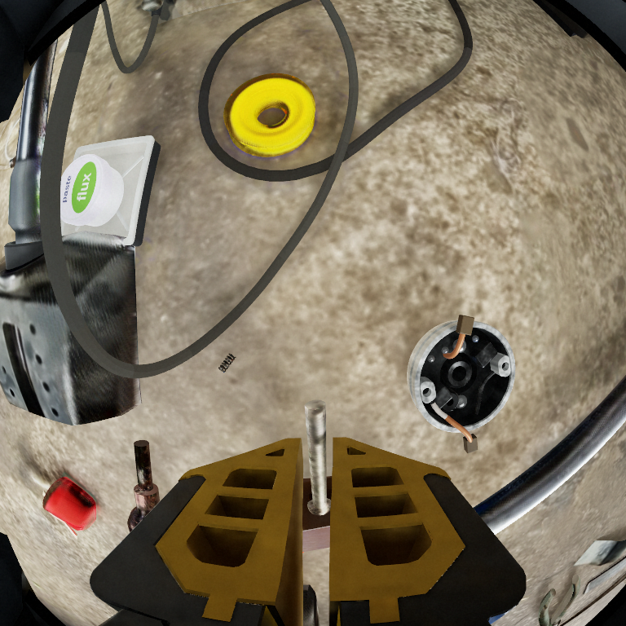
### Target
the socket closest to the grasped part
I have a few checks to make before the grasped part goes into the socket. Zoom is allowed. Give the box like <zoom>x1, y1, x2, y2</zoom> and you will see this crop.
<zoom>270, 440, 370, 540</zoom>
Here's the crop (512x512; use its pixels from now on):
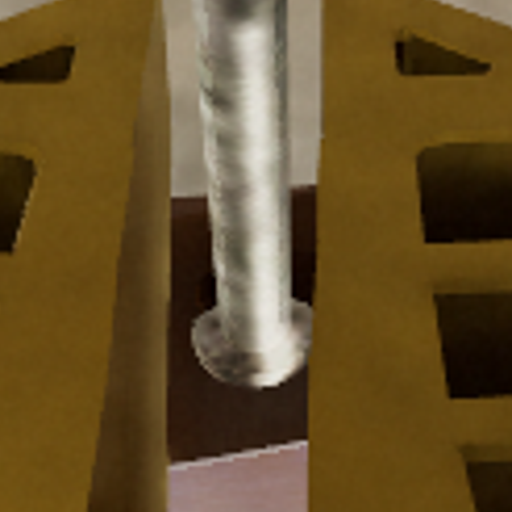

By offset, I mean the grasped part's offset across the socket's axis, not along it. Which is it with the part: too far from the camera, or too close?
Too close to the camera, 5.3 mm.

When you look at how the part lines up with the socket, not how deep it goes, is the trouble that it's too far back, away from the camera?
No

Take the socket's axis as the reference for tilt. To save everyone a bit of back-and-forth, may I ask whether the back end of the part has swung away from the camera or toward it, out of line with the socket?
Away

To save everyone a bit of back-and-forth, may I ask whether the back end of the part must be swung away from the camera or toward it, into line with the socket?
Toward

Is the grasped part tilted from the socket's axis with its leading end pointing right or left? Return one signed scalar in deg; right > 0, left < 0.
-1

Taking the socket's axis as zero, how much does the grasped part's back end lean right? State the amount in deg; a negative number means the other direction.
1
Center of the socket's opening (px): (276, 303)
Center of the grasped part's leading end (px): (257, 348)
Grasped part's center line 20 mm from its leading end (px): (252, 236)
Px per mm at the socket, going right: 12.3
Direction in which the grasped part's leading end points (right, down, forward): [0.04, 0.85, 0.52]
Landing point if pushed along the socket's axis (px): (259, 362)
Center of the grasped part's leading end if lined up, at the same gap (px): (275, 287)
